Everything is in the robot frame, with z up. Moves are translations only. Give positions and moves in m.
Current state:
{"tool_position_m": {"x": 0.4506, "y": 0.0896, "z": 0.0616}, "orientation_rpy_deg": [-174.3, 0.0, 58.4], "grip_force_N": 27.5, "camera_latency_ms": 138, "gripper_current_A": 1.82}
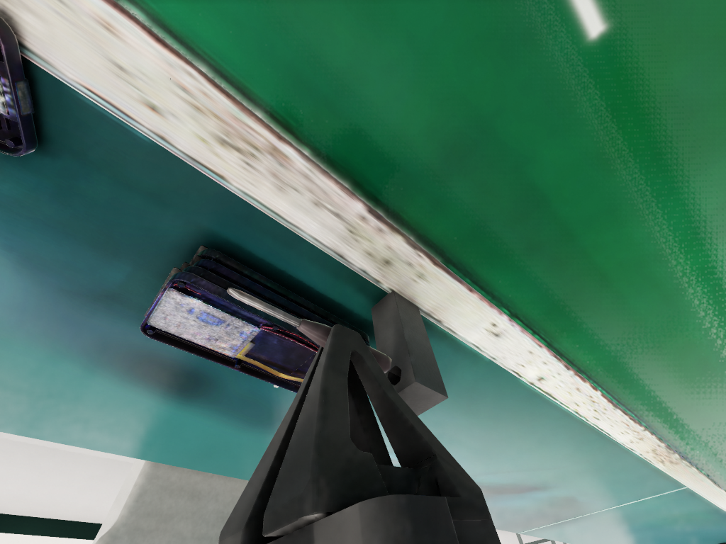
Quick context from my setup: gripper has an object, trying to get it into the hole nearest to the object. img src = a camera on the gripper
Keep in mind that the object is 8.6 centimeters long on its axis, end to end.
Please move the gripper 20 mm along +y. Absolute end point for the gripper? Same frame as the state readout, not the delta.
{"x": 0.4506, "y": 0.1096, "z": 0.0616}
